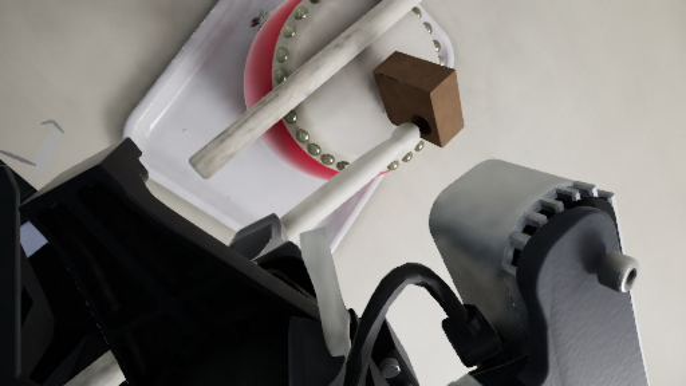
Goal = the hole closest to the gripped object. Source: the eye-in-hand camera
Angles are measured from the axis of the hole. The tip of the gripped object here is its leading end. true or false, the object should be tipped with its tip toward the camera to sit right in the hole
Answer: true

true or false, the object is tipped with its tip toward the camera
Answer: false

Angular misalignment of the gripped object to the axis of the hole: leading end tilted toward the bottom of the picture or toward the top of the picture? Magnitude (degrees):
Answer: 4° down

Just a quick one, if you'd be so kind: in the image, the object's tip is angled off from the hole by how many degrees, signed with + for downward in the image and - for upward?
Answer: +4°
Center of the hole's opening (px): [421, 124]
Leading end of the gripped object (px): [416, 127]
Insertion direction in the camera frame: [0.71, -0.67, 0.22]
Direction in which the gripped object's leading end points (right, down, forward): [0.74, -0.59, 0.33]
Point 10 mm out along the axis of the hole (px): [409, 135]
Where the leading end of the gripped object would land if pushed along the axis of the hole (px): [419, 125]
